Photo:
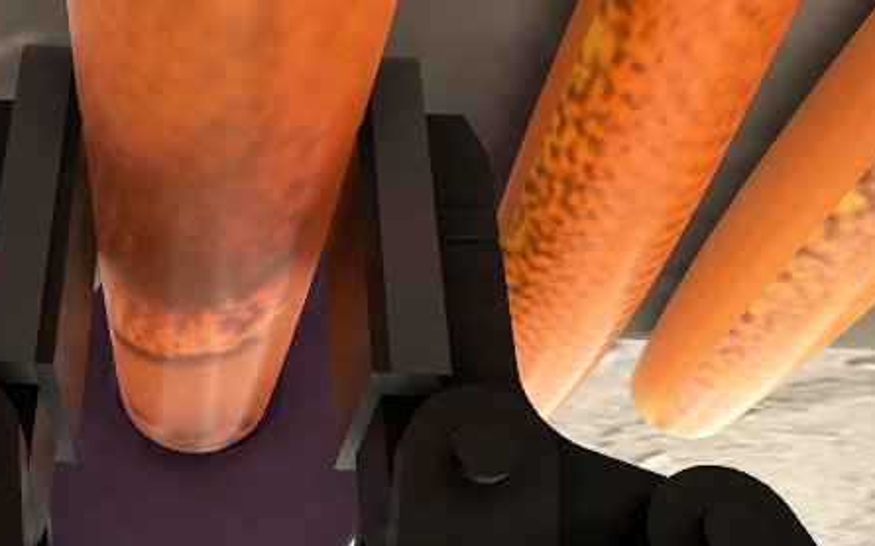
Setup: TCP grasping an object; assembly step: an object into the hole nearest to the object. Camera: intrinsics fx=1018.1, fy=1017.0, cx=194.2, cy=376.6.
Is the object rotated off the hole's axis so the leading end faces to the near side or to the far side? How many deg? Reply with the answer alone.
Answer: 0°
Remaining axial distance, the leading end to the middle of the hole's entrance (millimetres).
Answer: 2 mm
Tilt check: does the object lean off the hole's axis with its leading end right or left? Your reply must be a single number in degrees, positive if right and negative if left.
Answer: 1
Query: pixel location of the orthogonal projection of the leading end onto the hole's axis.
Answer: [199, 365]
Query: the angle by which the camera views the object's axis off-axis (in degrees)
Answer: 26
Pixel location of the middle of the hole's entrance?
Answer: [198, 372]
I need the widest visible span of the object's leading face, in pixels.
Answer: 148
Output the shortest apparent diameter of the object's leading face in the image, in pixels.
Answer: 131
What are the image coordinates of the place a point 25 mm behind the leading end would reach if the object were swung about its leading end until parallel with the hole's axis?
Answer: [205, 302]
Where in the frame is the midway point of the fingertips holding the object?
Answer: [215, 159]
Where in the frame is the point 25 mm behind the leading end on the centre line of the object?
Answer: [202, 303]
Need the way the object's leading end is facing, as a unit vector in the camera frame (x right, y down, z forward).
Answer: [-0.04, 0.45, 0.89]
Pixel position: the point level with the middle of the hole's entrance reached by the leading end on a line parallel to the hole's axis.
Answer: [193, 395]
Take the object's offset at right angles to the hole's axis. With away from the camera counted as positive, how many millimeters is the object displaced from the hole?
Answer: -4 mm
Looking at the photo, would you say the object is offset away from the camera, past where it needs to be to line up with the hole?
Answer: No
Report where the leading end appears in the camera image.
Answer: [194, 388]
